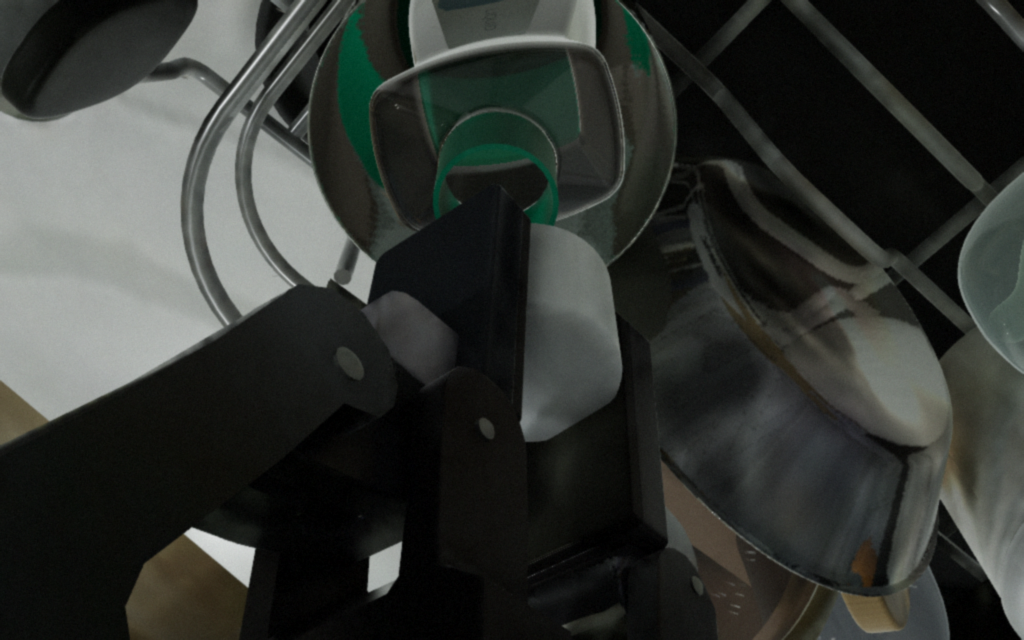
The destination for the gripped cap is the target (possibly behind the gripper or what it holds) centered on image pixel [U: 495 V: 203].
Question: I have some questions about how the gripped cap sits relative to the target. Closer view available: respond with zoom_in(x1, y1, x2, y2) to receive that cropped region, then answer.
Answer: zoom_in(280, 110, 660, 490)
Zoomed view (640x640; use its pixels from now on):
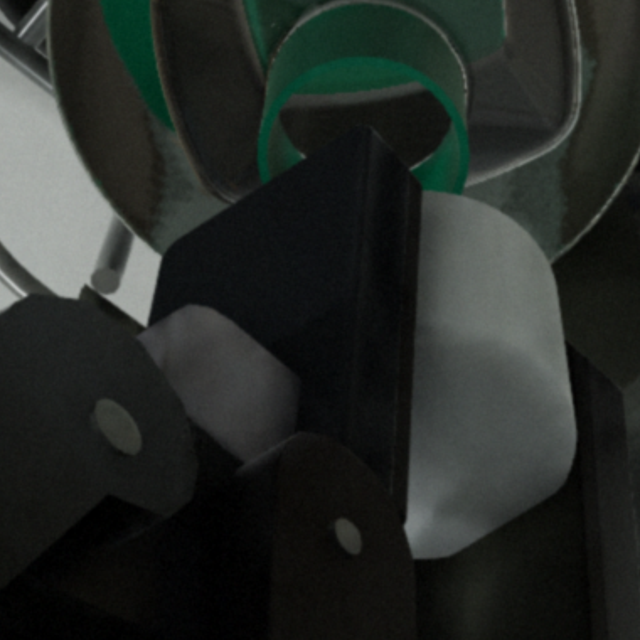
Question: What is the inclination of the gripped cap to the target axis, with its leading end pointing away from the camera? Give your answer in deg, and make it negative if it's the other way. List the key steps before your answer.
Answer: If it were straight, the gripped cap would be seen about 28° from end-on
It's seen about 36° from end-on
Its back end leans 36 - 28 = 8° away from the camera, so its leading end points toward the camera
Final answer: -8
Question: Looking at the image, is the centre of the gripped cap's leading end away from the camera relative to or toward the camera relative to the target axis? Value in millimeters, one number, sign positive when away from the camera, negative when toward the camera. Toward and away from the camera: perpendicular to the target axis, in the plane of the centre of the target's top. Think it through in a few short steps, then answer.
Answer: Leading end at (416, 309), target at (363, 158)
Gap along the axis ≈ 27.5 mm
Pushed straight on, it lands at (412, 175)
Its miss has a component of 17.1 px away from the camera
Scale that way ≈ 9.69 px/mm
Offset = 17.1 / 9.69 = 1.8 mm
Final answer: 1.8
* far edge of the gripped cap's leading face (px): (414, 418)
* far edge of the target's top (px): (364, 254)
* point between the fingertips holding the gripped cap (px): (414, 316)
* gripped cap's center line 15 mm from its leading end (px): (421, 425)
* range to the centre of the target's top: 17.6 cm
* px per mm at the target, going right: 10.5
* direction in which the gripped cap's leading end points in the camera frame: [-0.02, -0.61, 0.79]
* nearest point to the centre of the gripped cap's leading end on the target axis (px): (359, 290)
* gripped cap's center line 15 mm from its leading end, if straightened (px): (419, 401)
